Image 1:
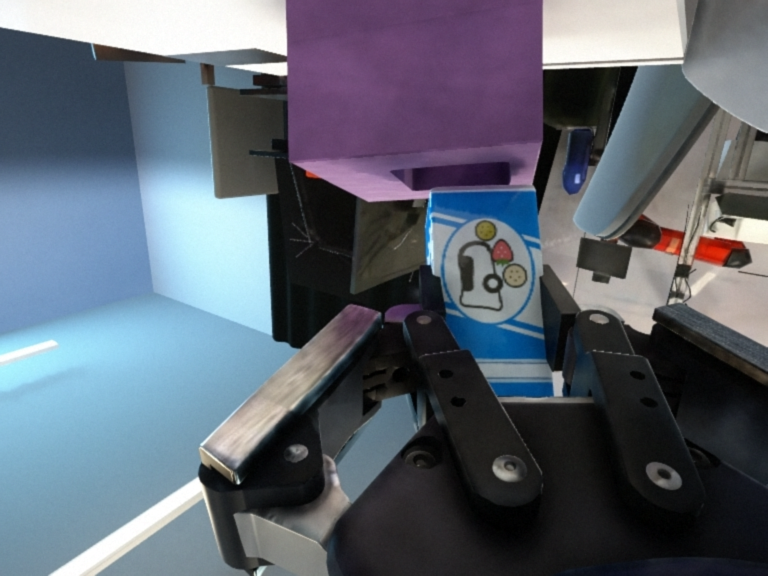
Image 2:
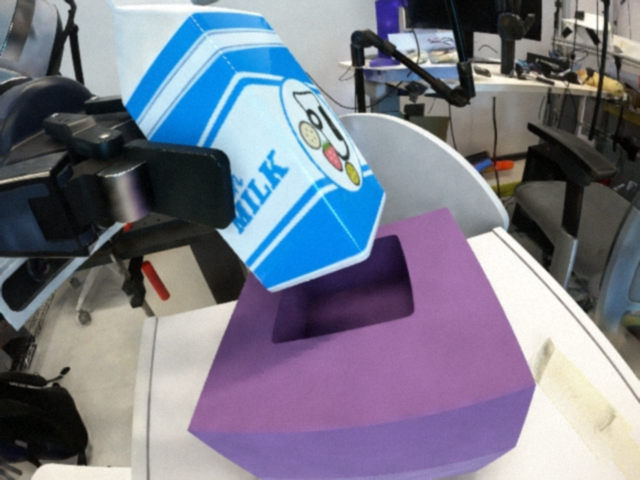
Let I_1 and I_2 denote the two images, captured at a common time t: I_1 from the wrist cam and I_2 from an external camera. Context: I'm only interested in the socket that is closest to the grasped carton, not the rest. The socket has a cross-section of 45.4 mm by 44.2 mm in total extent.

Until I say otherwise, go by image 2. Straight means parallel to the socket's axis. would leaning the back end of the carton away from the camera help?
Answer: no

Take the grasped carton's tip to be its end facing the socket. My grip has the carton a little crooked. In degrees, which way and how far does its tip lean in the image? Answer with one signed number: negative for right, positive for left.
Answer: -12°

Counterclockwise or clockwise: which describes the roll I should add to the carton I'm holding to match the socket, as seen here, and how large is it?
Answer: Counterclockwise, 13°.

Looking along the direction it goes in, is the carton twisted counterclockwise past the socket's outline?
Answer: No.

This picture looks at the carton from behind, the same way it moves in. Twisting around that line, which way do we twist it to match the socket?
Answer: Counterclockwise.

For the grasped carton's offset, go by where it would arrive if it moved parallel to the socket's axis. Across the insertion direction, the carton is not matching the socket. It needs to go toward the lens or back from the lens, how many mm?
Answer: Toward the lens, 7 mm.

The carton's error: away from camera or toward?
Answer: Away from the camera.

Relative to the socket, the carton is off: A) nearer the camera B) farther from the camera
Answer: B

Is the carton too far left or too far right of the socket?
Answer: right

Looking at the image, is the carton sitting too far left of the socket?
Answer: No
